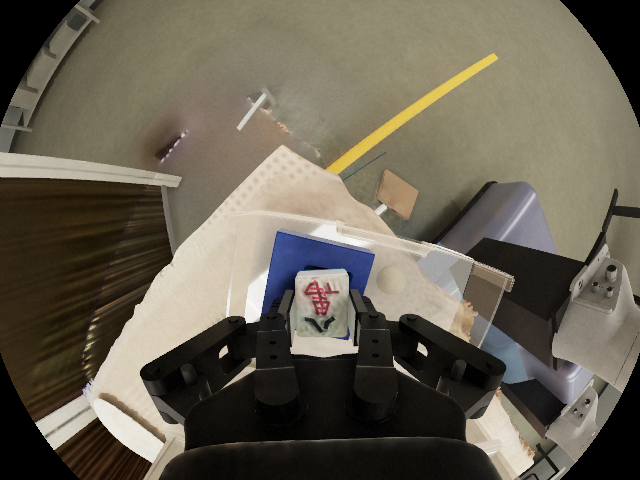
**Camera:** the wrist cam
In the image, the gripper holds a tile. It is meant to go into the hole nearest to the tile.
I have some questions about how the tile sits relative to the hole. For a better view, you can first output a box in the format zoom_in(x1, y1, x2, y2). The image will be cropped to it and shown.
zoom_in(260, 250, 380, 370)
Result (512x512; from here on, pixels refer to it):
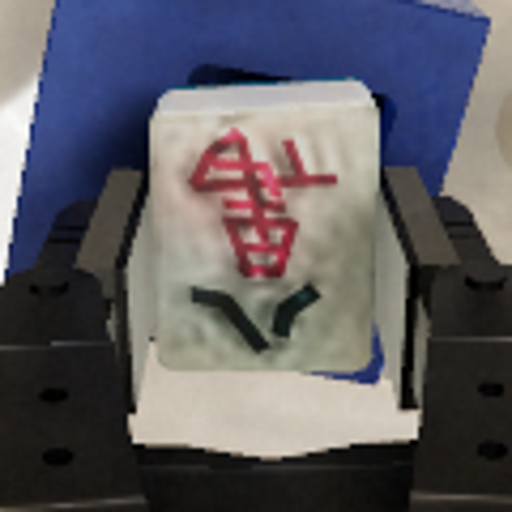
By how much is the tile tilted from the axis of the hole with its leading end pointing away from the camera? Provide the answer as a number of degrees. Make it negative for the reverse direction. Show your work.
If it were straight, the tile would be seen about 22° from end-on
It's seen about 19° from end-on
Its rear end leans 22 - 19 = 3° nearer to the camera, so its leading end points further from the camera
Answer: 3
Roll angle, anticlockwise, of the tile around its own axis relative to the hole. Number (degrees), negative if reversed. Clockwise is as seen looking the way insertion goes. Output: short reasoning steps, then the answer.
Across its leading end, its midline runs from x=161, y=204 to x=363, y=204
Matched to the hole, that would run from x=164, y=182 to x=360, y=226
So it's rolled about 14° anticlockwise
Answer: 14
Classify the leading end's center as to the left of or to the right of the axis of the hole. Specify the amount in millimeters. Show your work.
Leading end at x=263, y=205, hole at x=265, y=201
Gap along the axis ≈ 1.8 mm
Pushed straight in, it lands at x=262, y=201
Its miss has a component of 2.4 px to the left
Scale that way ≈ 5.94 px/mm
Offset = 2.4 / 5.94 = 0.4 mm
Answer: left, 0.4 mm
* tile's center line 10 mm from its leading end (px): x=263, y=225
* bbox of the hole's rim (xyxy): [137, 52, 400, 334]
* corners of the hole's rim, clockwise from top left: x=194, y=52, x=400, y=99, x=329, y=334, x=137, y=293
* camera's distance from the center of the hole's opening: 17.0 cm
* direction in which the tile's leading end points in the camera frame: [0.00, -0.09, 1.00]
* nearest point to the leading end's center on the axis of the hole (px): x=265, y=205
